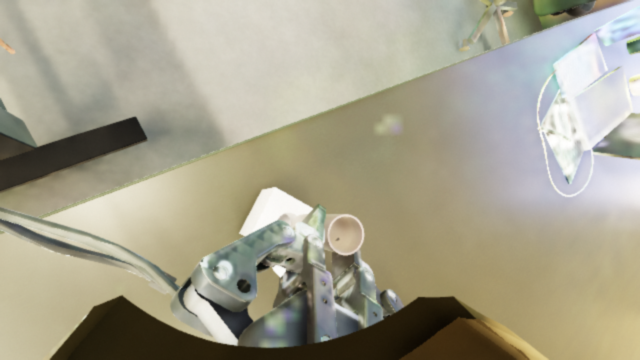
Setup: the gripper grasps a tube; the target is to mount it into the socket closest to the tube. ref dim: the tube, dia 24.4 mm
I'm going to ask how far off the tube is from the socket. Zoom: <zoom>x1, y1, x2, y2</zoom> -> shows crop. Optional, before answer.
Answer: <zoom>260, 170, 380, 290</zoom>
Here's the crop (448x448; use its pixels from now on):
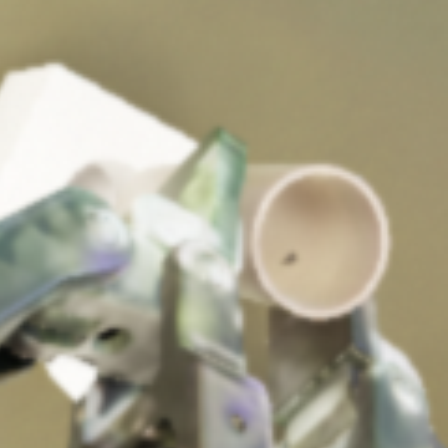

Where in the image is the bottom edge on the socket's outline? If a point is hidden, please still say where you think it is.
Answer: (98, 258)

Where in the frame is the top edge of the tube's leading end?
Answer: (171, 165)

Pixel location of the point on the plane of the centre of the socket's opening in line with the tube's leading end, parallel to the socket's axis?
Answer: (117, 209)

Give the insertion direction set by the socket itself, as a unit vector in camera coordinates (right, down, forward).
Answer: [-0.45, 0.09, 0.89]

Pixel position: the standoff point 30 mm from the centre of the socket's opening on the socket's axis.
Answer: (151, 215)

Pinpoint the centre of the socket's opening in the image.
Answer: (107, 208)

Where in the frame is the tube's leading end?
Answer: (163, 216)

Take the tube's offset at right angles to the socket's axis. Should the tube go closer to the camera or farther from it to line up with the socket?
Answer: Closer

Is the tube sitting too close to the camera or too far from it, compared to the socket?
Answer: Too far

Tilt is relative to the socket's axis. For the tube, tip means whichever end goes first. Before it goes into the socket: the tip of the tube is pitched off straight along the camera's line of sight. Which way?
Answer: Away from the lens

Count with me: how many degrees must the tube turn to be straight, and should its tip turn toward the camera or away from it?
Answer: 7 degrees, toward the camera.

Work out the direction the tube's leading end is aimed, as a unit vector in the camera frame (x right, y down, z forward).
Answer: [-0.34, 0.11, 0.93]

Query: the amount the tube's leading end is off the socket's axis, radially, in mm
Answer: 2.9 mm
